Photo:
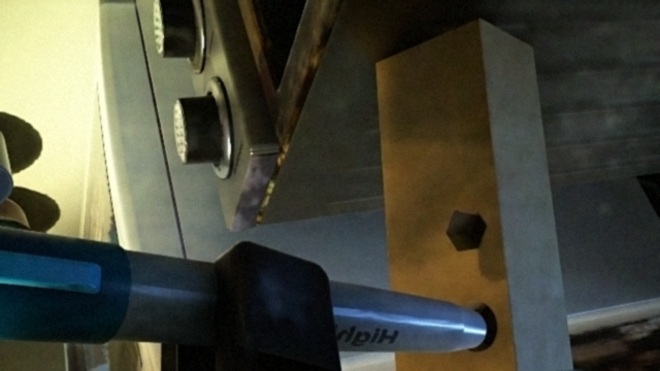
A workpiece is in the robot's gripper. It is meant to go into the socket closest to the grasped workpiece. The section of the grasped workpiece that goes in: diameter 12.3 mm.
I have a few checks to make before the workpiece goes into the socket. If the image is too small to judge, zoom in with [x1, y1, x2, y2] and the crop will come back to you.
[330, 101, 600, 371]
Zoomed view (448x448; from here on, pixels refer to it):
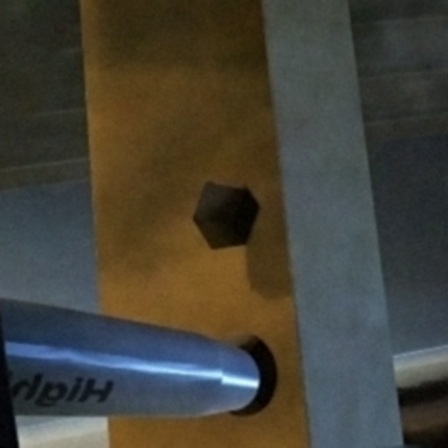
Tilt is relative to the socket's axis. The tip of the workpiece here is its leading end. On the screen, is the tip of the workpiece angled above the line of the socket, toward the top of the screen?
No
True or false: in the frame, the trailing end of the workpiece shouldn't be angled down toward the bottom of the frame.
False
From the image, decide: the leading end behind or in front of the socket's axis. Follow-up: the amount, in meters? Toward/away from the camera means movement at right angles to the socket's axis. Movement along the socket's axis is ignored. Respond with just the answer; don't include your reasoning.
in front, 0.0072 m
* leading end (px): (234, 378)
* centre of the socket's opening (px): (240, 373)
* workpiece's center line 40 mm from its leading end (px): (55, 360)
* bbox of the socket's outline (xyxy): [205, 331, 277, 416]
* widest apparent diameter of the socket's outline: 86 px
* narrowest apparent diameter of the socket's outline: 71 px
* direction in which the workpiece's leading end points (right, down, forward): [0.72, 0.20, 0.67]
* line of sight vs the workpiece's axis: 34.7°
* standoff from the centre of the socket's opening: 0.0126 m
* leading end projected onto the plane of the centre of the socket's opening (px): (279, 378)
